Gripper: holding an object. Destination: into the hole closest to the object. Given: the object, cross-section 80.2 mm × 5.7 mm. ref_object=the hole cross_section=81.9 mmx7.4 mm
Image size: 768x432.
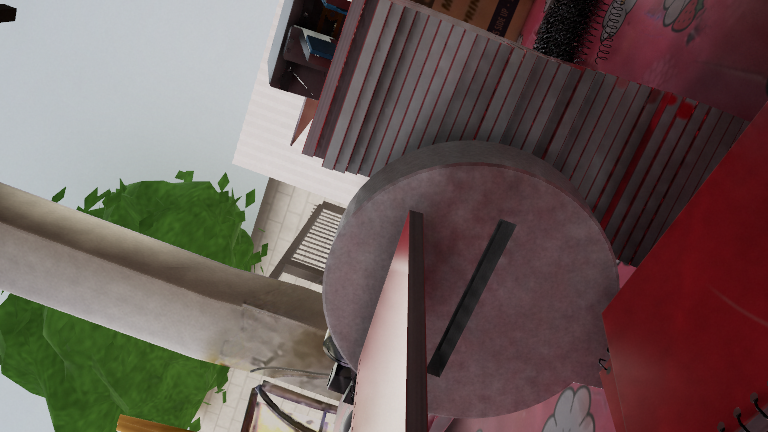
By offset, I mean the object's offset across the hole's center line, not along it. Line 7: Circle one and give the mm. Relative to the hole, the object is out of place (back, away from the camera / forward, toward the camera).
Forward, toward the camera, 8 mm
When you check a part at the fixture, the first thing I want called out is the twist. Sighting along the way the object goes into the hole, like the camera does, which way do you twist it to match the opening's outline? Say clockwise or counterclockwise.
clockwise
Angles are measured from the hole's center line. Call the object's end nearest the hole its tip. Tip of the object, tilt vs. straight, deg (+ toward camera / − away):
6.2°
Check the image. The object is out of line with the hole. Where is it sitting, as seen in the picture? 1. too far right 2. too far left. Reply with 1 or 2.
2
